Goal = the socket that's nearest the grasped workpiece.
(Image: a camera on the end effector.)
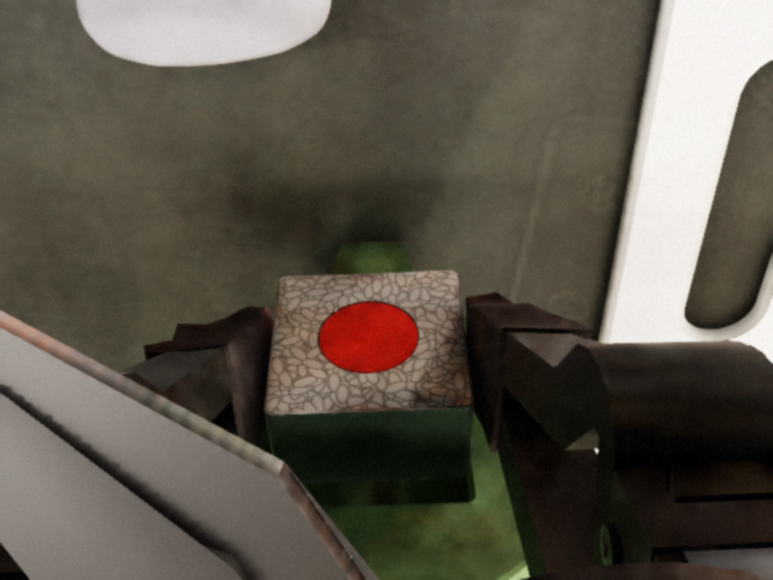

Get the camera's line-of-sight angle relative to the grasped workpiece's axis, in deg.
40
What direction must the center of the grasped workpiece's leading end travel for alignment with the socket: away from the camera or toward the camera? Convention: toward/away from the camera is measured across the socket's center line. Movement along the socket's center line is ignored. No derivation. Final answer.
Toward
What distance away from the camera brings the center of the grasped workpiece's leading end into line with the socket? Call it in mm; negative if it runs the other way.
-4.3
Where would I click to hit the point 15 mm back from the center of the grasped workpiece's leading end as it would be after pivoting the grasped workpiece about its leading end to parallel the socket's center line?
(369, 351)
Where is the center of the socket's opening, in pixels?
(373, 430)
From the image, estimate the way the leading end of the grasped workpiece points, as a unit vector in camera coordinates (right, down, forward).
[0.03, 0.74, 0.67]
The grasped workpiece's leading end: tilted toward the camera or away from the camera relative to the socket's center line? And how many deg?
4° away
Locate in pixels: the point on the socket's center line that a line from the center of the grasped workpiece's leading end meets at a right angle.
(373, 423)
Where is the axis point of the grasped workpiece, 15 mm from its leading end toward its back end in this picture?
(369, 356)
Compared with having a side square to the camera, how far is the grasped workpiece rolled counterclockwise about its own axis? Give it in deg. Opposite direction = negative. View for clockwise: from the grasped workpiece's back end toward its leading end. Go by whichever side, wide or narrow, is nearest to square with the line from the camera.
-2
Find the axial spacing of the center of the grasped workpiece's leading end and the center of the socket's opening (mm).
2.0
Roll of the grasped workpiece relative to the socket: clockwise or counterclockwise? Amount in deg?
0°
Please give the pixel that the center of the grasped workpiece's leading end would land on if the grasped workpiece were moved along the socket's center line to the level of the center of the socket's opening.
(373, 414)
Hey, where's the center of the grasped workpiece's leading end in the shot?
(372, 407)
